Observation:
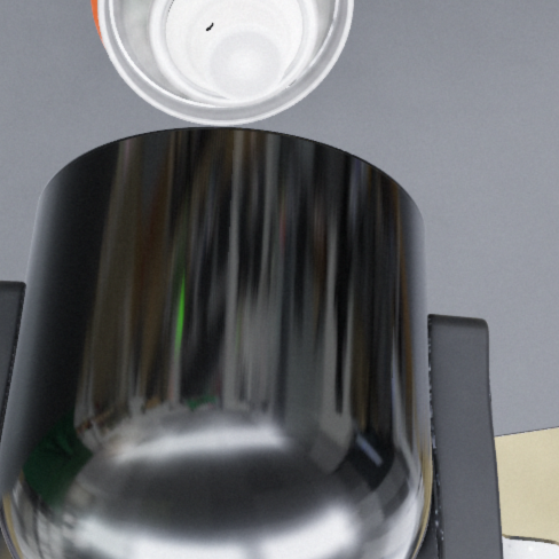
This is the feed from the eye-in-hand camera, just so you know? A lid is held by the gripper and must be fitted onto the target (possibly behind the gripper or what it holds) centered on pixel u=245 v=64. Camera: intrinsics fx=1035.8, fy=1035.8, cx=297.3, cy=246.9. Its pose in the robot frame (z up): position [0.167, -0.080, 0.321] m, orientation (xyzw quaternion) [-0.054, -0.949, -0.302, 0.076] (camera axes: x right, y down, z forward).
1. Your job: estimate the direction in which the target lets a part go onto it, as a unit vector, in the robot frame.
[0.00, 0.00, -1.00]

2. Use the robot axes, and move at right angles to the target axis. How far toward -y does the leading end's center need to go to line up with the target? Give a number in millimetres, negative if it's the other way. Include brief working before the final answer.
Move to the right ≈ 9.0 mm, along [-0.99, -0.14, 0.00]
Move further from the camera ≈ -0.5 mm, along [-0.14, 0.99, 0.00]
y: 9.0 × -0.14 + -0.5 × 0.99 = -1.8 mm
Final answer: 1.8

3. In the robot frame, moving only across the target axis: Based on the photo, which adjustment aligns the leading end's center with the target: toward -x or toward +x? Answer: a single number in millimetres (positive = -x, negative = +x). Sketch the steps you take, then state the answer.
Move to the right ≈ 9.0 mm, along [-0.99, -0.14, 0.00]
Move further from the camera ≈ -0.5 mm, along [-0.14, 0.99, 0.00]
x: 9.0 × -0.99 + -0.5 × -0.14 = -8.8 mm
Final answer: 8.8

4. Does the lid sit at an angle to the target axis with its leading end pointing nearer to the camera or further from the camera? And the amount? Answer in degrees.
24° nearer

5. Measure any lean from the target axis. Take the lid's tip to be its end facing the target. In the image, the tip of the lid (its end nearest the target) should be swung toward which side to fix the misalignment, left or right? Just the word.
left

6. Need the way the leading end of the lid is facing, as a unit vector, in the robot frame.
[-0.21, -0.43, -0.88]

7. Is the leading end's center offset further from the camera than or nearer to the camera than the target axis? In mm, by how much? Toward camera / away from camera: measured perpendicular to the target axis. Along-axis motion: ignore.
0.5 mm further

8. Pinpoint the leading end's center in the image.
(232, 237)

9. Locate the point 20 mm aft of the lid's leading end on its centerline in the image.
(223, 373)

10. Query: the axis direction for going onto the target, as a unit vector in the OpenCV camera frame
[-0.18, -0.57, 0.81]

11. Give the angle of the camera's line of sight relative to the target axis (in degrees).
26

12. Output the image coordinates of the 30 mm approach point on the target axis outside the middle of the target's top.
(272, 147)

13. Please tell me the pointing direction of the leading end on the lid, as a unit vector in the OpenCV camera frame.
[0.03, -0.87, 0.48]

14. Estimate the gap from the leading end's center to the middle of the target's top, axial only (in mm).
49.9

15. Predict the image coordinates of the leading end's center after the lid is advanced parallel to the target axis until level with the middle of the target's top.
(197, 80)

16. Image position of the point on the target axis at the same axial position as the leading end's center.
(294, 218)
